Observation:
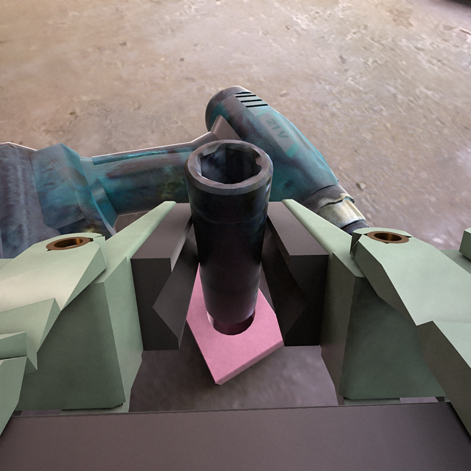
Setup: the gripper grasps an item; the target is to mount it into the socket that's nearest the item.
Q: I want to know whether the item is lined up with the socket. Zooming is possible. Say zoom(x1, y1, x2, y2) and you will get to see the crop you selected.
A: zoom(80, 140, 330, 390)
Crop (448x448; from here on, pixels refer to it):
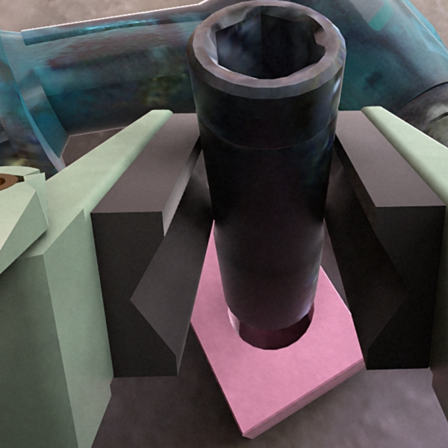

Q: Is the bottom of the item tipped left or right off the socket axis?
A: Left

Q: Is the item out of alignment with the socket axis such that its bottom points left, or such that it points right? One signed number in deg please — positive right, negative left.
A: -2

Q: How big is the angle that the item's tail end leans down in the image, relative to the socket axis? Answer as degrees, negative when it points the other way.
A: -10

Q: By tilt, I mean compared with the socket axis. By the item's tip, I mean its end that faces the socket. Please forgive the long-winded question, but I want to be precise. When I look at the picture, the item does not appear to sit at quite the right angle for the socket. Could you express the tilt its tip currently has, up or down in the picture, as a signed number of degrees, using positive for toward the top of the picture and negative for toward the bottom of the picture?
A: -10°

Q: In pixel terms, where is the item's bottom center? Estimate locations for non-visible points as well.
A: (269, 287)

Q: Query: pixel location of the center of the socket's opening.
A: (271, 304)

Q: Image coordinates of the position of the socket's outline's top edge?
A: (271, 263)

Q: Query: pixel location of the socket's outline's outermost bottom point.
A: (270, 350)

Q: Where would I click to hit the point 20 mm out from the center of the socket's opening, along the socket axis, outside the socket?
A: (267, 284)

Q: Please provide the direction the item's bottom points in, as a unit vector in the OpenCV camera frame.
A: [-0.01, 0.64, 0.77]

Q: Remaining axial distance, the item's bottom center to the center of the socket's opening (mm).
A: Unclear from nearly end-on: roughly 9 to 25 mm. A side view would help.

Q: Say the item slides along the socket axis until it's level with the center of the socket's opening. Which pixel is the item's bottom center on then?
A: (272, 304)

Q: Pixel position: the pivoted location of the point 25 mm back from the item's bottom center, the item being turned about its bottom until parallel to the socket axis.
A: (264, 253)

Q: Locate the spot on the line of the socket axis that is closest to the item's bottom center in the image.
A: (268, 288)
